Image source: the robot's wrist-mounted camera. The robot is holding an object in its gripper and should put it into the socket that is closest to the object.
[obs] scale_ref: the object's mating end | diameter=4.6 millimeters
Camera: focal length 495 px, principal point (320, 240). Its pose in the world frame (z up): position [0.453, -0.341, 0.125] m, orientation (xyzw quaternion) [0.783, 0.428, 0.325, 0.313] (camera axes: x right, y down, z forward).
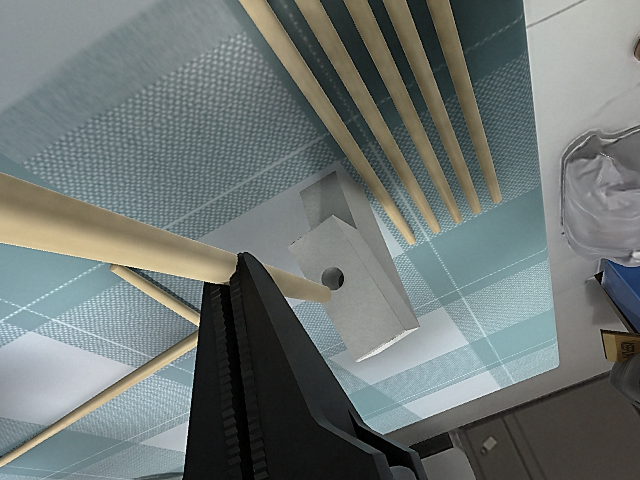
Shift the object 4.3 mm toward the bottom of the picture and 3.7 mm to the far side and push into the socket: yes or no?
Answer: No. That move goes the wrong way. Swing the object's tail end 3° toward the bottom of the picture, pivoting on its leading end. Shift the object 4.3 mm toward the top of the picture and 3.7 mm to the far side. Then slide it straight in.
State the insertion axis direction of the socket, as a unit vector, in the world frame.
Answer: [0.92, 0.02, -0.38]
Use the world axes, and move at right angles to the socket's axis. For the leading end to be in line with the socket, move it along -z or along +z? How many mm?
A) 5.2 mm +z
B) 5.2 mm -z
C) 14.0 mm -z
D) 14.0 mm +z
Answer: B
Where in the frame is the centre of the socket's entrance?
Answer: (332, 278)
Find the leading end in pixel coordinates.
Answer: (324, 294)
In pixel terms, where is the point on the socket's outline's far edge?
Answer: (321, 277)
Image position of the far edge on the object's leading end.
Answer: (315, 293)
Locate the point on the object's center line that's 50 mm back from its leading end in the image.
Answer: (207, 263)
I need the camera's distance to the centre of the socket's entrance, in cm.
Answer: 13.4 cm
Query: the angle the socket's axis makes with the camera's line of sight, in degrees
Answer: 17°
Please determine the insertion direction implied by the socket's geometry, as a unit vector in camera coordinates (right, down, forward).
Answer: [0.32, 0.13, 0.94]
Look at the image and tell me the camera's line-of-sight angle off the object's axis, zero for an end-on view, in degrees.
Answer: 20°
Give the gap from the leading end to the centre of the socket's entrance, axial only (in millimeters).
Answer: 16.9 mm
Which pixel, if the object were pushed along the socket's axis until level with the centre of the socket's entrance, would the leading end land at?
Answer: (343, 296)
